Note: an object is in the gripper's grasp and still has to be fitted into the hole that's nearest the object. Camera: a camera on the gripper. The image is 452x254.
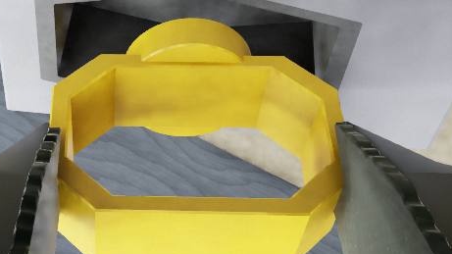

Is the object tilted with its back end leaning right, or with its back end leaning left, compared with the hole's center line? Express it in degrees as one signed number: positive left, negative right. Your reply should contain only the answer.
-6
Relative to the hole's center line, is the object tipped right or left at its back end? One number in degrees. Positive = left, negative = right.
-6
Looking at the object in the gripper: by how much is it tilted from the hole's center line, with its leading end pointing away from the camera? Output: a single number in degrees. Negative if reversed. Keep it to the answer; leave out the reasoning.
-1
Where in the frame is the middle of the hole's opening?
(189, 53)
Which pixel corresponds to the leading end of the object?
(186, 67)
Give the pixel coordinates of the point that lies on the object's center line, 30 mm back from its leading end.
(193, 195)
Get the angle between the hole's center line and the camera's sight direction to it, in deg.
42°
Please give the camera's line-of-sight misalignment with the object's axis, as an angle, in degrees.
44°
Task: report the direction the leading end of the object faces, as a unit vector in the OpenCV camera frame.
[0.04, -0.82, 0.57]
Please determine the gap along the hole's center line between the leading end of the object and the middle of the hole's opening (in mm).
3.6 mm
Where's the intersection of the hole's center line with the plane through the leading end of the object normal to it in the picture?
(188, 66)
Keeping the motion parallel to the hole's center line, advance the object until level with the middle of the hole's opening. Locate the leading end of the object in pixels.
(187, 53)
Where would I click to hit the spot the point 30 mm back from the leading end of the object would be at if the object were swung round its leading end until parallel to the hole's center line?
(175, 193)
